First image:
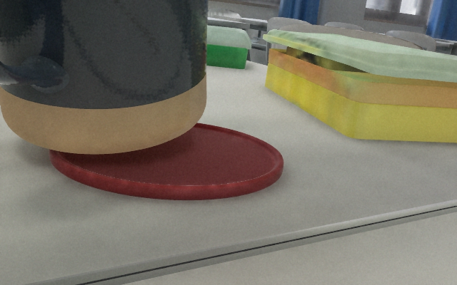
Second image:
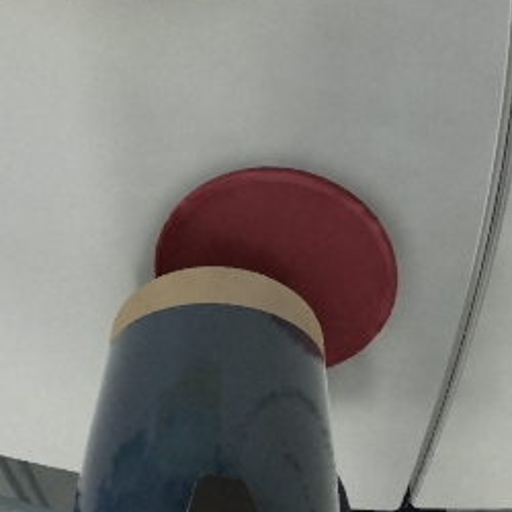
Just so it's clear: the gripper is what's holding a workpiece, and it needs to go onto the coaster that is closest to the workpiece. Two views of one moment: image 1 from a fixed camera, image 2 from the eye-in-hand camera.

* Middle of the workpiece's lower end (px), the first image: (109, 112)
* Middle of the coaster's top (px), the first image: (170, 145)
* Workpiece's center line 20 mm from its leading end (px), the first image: (105, 64)
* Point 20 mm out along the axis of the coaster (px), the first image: (173, 96)
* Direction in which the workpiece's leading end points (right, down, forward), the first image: [-0.04, 0.89, 0.46]
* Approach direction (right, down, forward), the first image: [-0.10, 0.96, 0.26]
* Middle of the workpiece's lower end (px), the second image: (217, 337)
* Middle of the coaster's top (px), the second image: (273, 286)
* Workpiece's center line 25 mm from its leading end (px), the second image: (214, 392)
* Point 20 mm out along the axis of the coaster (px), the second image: (266, 321)
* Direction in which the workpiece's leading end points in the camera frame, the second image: [0.05, -0.69, 0.72]
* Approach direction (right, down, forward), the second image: [0.20, -0.57, 0.80]
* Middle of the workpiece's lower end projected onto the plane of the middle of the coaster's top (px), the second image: (222, 321)
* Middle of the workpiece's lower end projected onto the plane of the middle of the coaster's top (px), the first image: (108, 134)
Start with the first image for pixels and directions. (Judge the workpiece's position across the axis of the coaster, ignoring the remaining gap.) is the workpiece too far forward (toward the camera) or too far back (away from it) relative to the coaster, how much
too far back, 11 mm
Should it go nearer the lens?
Yes
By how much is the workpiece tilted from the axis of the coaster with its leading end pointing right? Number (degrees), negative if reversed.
5
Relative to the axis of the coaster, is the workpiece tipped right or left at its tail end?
Left
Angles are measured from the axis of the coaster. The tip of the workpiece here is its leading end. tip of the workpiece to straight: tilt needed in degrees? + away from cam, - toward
-11°
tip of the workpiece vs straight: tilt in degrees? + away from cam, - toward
+11°
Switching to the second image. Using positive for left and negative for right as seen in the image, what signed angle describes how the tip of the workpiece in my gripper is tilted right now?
10°
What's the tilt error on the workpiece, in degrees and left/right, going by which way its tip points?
10° left
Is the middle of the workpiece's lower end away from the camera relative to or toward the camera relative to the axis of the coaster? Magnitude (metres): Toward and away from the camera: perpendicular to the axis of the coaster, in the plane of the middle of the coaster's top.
0.022 m away
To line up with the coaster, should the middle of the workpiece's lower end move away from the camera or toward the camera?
Toward
